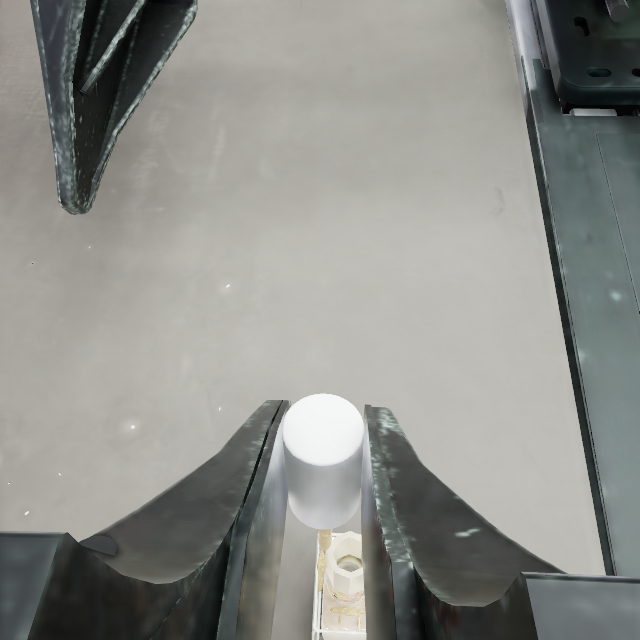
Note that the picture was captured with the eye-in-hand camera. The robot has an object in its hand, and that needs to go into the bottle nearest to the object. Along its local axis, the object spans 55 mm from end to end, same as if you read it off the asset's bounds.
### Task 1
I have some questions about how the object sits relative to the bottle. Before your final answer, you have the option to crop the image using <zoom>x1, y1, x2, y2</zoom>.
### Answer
<zoom>260, 470, 390, 600</zoom>
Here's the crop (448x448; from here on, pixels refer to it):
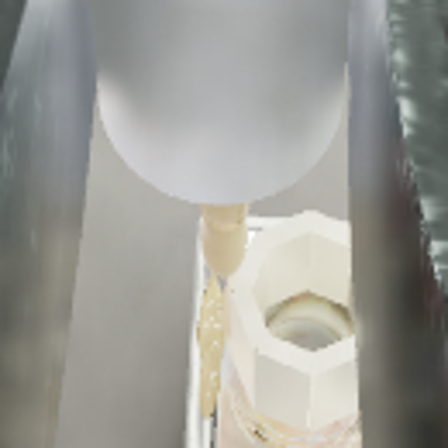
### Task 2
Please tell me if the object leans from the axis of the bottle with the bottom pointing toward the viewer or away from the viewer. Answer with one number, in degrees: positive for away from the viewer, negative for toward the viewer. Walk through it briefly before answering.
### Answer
If it were straight, the object would be seen about 16° from end-on
It's seen about 22° from end-on
Its top leans 22 - 16 = 6° away from the viewer, so its bottom points toward the viewer
Final answer: -6
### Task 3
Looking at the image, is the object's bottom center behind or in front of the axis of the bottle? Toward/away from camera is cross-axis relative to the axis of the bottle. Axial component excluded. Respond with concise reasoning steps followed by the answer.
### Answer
Bottom at x=224, y=259, bottle at x=311, y=291
Gap along the axis ≈ 1.3 mm
Pushed straight in, it lands at x=225, y=265
Its miss has a component of 23.7 px away from the viewer
Scale that way ≈ 14.52 px/mm
Offset = 23.7 / 14.52 = 1.6 mm
Final answer: Behind
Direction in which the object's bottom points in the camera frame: [0.01, 0.63, 0.78]
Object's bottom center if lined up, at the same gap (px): x=311, y=286
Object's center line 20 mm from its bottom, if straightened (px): x=222, y=167
